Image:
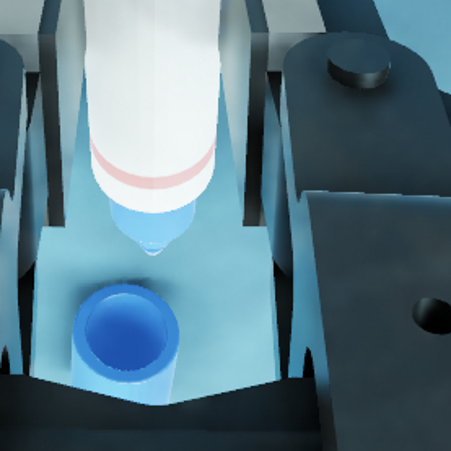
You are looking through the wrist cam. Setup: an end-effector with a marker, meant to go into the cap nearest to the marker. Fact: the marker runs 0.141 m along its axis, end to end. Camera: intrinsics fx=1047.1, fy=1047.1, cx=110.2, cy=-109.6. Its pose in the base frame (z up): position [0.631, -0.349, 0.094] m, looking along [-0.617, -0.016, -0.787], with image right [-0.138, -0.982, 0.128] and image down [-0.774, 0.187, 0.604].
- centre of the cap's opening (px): (126, 331)
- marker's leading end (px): (152, 251)
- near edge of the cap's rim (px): (121, 369)
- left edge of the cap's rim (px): (87, 325)
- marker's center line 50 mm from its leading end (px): (152, 50)
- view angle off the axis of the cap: 30 degrees
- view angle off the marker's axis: 30 degrees
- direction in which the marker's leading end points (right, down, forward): [0.03, 0.75, 0.66]
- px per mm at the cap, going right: 5.7
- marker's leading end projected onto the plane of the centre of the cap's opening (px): (142, 331)
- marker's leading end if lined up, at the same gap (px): (135, 251)
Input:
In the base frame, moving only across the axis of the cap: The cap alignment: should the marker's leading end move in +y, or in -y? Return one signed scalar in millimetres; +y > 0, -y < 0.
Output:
2.8
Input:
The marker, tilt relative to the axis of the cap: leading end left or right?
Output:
right
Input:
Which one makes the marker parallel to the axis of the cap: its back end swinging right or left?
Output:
right
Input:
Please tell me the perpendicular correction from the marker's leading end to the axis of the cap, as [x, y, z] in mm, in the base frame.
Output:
[0.5, 2.8, -0.3]
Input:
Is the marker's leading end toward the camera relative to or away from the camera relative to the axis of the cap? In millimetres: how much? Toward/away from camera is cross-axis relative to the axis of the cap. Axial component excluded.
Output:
away, 0.4 mm
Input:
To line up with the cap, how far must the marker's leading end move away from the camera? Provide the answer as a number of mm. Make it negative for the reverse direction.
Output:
-0.4
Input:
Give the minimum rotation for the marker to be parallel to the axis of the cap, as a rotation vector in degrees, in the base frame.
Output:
[1, 3, -5]
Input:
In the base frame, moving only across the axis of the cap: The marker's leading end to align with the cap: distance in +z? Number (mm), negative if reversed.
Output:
-0.3
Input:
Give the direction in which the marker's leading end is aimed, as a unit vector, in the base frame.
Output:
[-0.99, 0.10, -0.06]
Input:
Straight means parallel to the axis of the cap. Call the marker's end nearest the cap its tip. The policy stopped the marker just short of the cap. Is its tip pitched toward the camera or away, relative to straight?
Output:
Its tip is pitched away from the camera.
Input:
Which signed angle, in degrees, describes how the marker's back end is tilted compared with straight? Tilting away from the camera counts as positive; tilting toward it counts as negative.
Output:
-5°
